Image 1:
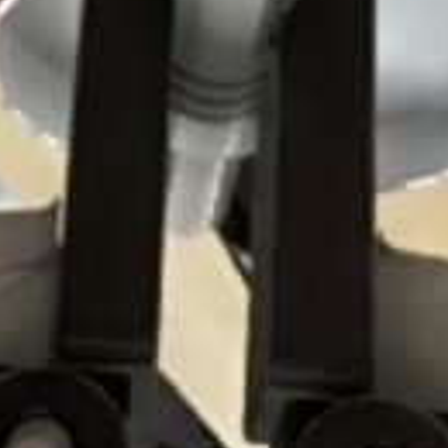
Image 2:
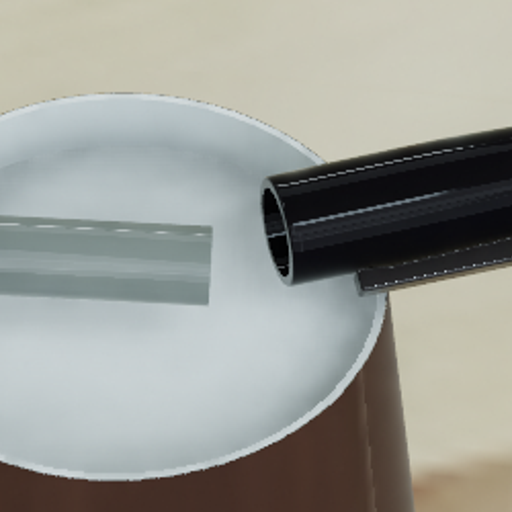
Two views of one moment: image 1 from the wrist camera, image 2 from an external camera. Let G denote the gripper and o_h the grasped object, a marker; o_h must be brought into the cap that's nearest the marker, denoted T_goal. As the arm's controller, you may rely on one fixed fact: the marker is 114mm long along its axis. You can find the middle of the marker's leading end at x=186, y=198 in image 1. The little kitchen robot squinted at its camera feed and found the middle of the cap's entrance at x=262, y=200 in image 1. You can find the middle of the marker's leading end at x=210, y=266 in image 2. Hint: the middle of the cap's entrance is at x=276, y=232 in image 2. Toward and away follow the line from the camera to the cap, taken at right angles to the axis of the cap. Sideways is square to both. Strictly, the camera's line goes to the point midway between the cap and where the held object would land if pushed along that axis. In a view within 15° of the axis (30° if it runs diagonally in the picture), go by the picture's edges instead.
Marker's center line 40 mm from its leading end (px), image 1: x=217, y=35
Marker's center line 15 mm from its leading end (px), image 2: x=75, y=259
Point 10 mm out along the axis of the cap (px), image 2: x=191, y=250
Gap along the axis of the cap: 10 mm
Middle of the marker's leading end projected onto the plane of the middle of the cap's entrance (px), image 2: x=293, y=248
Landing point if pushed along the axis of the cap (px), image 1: x=206, y=233

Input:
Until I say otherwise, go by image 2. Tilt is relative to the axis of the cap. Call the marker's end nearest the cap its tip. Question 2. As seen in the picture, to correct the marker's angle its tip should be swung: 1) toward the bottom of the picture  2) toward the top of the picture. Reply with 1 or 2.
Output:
2

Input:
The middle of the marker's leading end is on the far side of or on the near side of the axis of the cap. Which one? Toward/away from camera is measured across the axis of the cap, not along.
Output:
Near side

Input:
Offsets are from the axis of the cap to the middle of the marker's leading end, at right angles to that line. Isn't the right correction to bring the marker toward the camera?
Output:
No

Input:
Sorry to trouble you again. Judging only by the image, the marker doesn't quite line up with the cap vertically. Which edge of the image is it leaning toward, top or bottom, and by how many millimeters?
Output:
Bottom, 2 mm

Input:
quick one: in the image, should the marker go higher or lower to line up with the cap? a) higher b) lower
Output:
a

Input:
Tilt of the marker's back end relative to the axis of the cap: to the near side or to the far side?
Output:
Far side

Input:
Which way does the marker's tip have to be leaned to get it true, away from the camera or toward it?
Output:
Away

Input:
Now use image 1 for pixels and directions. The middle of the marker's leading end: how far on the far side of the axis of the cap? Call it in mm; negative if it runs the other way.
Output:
0
